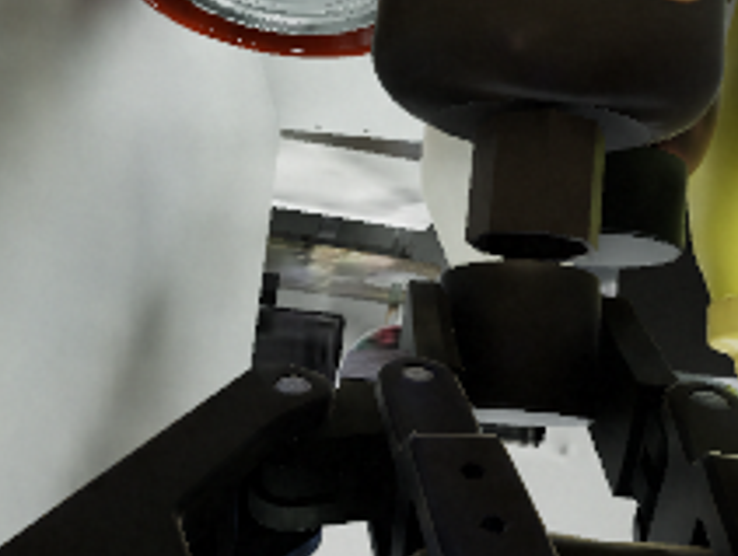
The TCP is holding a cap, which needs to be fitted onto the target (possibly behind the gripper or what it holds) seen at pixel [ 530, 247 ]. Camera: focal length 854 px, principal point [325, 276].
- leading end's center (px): [518, 280]
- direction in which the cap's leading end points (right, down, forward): [0.09, -0.97, 0.24]
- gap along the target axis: 6.4 mm
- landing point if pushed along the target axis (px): [521, 247]
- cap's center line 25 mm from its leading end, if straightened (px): [508, 410]
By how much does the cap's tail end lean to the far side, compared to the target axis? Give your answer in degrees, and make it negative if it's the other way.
-3.1
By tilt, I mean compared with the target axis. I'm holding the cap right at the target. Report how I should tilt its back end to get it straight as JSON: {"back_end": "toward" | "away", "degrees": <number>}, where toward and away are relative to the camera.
{"back_end": "away", "degrees": 3.1}
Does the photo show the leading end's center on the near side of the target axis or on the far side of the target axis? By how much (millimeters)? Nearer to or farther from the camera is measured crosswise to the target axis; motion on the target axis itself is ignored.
Can't tell exactly from this view: somewhere between 2.0 mm to the near side and 11.0 mm to the far side. A closer look or another angle would help.
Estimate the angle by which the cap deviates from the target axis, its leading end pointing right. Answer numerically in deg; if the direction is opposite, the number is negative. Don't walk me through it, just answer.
-1.9
